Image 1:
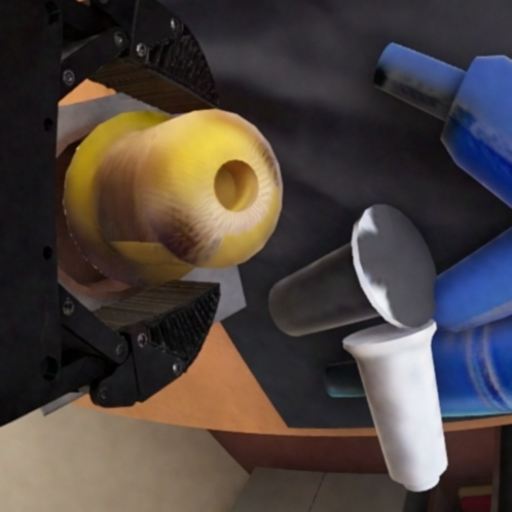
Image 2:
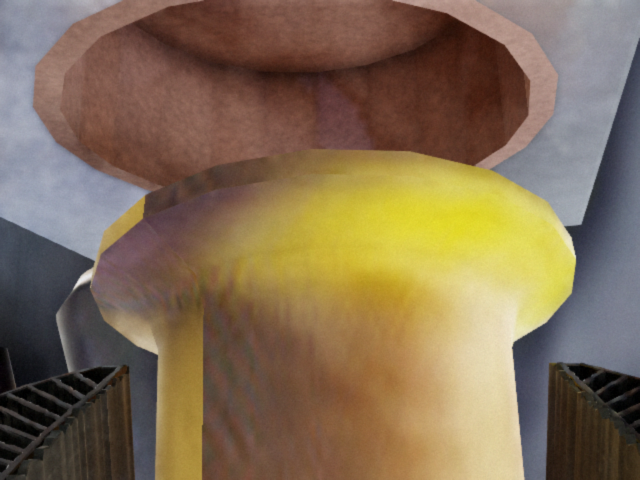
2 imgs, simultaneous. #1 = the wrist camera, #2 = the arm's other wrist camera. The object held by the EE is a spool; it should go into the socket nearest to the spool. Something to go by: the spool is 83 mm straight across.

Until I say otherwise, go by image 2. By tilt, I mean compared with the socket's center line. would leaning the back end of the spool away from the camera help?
yes
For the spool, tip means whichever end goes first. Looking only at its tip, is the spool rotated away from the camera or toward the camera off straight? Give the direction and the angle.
Away from the camera, 13°
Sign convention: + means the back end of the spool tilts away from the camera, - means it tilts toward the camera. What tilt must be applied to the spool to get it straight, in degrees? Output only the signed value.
+13
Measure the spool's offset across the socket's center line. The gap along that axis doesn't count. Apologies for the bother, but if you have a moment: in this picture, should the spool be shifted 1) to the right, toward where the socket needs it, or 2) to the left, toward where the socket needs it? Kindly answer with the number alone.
2
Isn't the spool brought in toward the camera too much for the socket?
No
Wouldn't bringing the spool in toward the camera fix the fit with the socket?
Yes
